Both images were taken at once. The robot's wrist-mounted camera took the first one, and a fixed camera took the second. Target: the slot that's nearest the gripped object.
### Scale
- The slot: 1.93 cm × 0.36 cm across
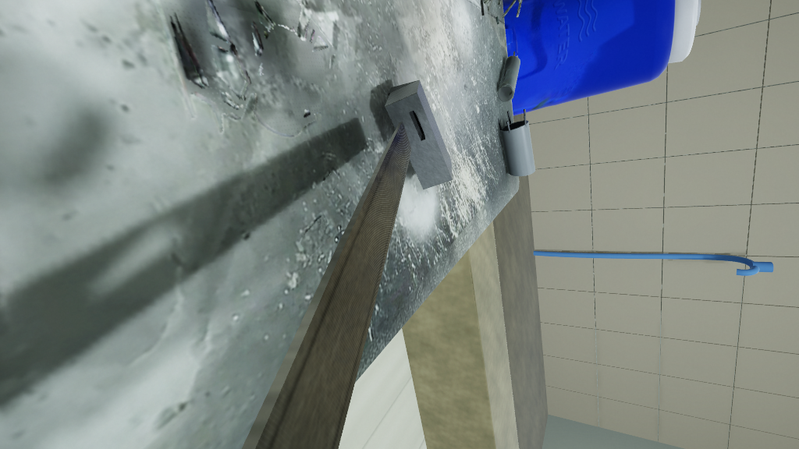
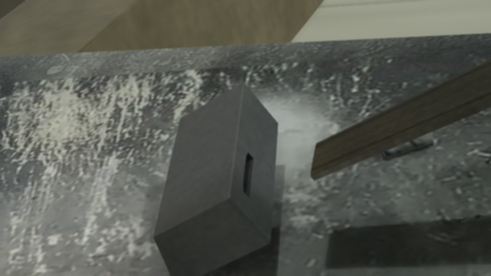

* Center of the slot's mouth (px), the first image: [417, 125]
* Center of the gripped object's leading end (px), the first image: [405, 136]
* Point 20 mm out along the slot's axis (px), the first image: [415, 138]
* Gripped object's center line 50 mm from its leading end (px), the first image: [392, 176]
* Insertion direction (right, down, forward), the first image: [0.10, -0.59, 0.80]
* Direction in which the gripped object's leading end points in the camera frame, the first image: [0.13, -0.55, 0.82]
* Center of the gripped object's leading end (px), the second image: [314, 160]
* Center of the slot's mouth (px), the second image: [248, 173]
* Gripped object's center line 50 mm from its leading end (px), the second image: [470, 89]
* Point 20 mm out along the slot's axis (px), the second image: [302, 145]
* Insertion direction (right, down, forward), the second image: [-0.81, 0.44, 0.40]
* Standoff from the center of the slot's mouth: 21.6 mm
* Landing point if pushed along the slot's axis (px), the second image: [255, 190]
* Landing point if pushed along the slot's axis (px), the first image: [408, 123]
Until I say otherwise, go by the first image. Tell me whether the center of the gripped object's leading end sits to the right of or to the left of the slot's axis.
Left
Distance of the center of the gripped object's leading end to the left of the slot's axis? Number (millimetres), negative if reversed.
5.7
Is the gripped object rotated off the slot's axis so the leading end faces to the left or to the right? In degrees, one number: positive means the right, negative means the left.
2.1
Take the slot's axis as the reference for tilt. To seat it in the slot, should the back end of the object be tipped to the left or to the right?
right
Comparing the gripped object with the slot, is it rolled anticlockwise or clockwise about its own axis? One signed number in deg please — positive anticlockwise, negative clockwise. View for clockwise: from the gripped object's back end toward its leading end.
-5.7
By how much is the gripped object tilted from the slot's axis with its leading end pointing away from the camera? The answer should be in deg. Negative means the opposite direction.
2.3
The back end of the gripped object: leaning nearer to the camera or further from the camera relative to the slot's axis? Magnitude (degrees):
Nearer, 2.3 degrees
